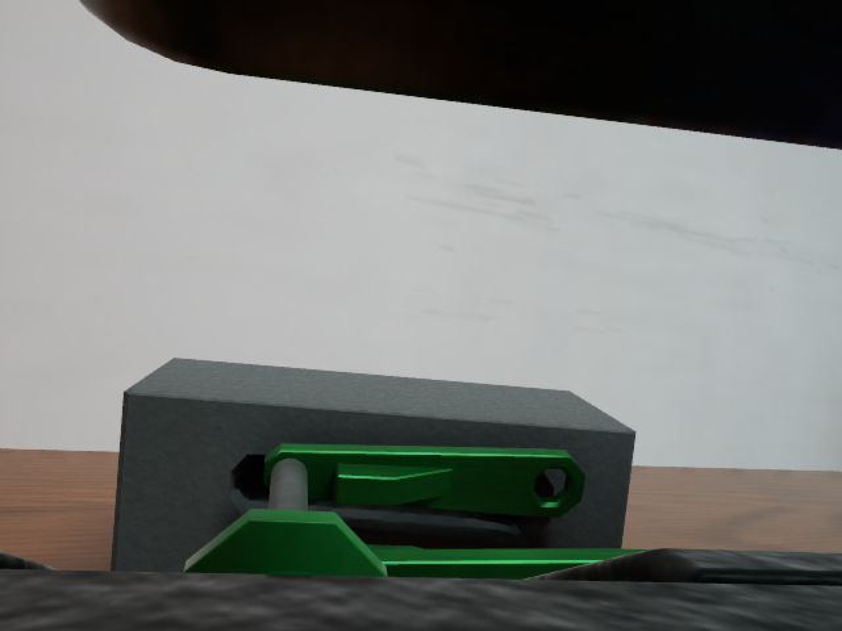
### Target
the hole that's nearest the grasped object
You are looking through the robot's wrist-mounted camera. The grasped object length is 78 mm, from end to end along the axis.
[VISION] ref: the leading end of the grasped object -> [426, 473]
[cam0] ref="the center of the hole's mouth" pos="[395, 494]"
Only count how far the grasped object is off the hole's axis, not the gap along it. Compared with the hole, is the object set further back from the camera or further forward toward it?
Further forward
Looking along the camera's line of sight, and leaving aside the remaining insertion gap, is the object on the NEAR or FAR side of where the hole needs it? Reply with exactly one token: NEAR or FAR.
NEAR
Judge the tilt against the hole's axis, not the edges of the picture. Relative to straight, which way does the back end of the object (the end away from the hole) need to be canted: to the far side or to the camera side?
Camera side
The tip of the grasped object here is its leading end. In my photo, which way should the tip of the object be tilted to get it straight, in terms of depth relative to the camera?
Away from the camera
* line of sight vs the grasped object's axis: 26°
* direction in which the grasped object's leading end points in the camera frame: [-0.15, -0.22, 0.96]
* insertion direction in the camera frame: [-0.11, -0.09, 0.99]
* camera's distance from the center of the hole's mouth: 17.3 cm
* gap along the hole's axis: 9.4 mm
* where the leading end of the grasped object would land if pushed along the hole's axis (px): [421, 460]
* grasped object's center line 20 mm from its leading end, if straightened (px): [439, 505]
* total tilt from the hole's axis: 8°
